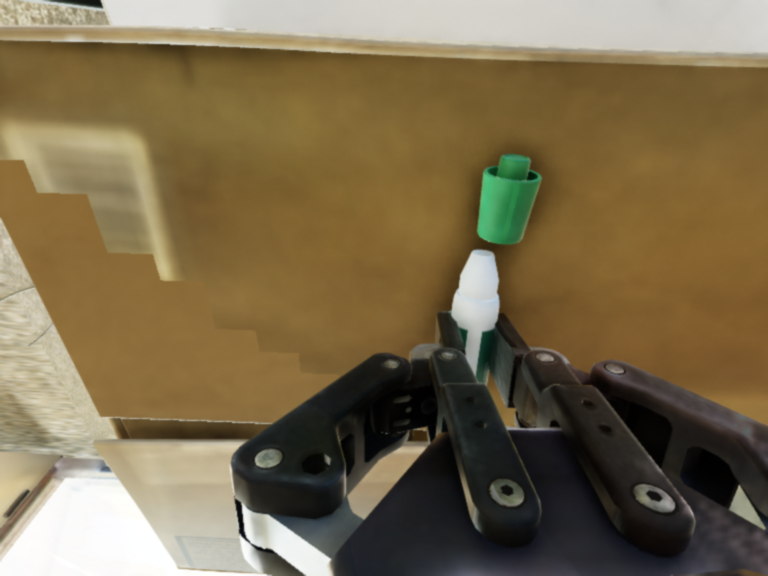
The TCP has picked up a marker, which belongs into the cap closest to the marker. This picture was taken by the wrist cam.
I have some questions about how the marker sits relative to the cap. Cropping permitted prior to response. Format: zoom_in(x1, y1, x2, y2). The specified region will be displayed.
zoom_in(380, 200, 560, 380)
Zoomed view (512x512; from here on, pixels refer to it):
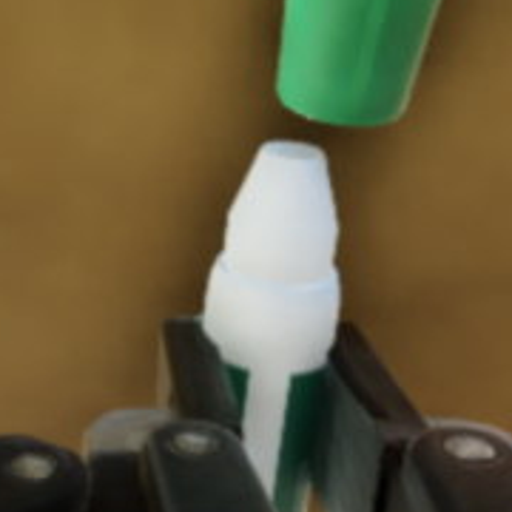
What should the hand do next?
Tilt the marker's rear end 3° to the left and 9° away from the viewer, pivoting on its leading end. Move the marker 4.6 mm to the right and 4.0 mm away from the viewer. Then slide it straight in.
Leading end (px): (292, 150)
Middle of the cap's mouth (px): (339, 100)
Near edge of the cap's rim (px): (335, 122)
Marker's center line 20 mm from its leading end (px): (273, 289)
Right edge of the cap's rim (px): (397, 109)
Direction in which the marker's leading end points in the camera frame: [0.04, -0.93, -0.38]
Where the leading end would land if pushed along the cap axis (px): (301, 106)
